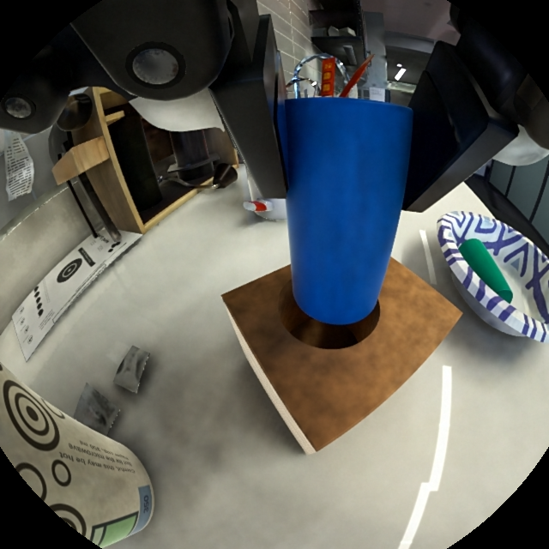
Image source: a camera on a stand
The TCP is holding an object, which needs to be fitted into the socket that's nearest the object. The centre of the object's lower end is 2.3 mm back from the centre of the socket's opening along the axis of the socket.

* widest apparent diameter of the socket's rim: 103 px
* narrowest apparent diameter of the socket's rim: 81 px

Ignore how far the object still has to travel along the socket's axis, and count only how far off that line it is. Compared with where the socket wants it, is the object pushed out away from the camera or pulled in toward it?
Pushed out
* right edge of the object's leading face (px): (377, 295)
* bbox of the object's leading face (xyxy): [292, 262, 376, 325]

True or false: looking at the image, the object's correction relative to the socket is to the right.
False

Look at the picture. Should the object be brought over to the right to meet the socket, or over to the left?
left
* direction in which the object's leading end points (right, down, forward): [0.09, 0.74, 0.67]
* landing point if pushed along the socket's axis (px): (334, 294)
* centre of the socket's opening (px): (329, 302)
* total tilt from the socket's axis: 0.6 degrees
